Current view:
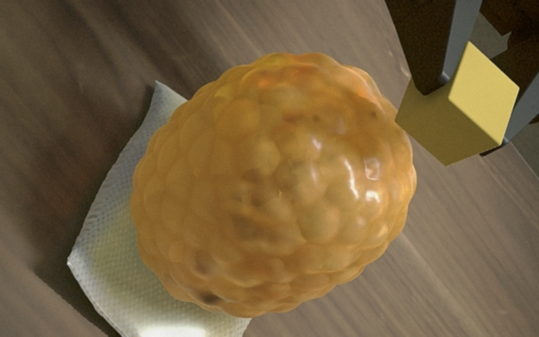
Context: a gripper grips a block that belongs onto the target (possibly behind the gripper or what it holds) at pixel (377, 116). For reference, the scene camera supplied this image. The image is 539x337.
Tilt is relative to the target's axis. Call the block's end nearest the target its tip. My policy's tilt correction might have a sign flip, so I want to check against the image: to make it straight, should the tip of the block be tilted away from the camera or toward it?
The tip should be tilted toward the camera.

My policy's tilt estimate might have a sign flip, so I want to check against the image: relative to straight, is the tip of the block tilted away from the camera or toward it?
The tip is tilted away from the camera.

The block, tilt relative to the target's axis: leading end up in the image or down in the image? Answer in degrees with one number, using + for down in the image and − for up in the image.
-3

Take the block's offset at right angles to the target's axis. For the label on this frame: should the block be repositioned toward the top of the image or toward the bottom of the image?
Top

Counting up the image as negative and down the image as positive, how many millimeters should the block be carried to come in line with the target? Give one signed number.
-7.9 mm

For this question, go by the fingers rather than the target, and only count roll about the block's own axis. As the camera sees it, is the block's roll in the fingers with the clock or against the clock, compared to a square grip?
against the clock

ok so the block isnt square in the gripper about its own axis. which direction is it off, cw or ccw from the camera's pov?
ccw

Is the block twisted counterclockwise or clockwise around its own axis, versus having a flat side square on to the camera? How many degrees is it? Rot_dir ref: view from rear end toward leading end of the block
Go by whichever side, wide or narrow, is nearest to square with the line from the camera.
35° counterclockwise

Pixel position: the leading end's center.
[430, 116]

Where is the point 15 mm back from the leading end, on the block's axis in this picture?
[463, 101]

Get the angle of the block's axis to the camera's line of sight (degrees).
49

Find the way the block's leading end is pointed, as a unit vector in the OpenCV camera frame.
[-0.62, 0.27, 0.74]

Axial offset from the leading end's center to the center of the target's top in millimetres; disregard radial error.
19.2 mm

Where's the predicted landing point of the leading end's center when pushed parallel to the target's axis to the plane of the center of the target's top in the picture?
[387, 138]
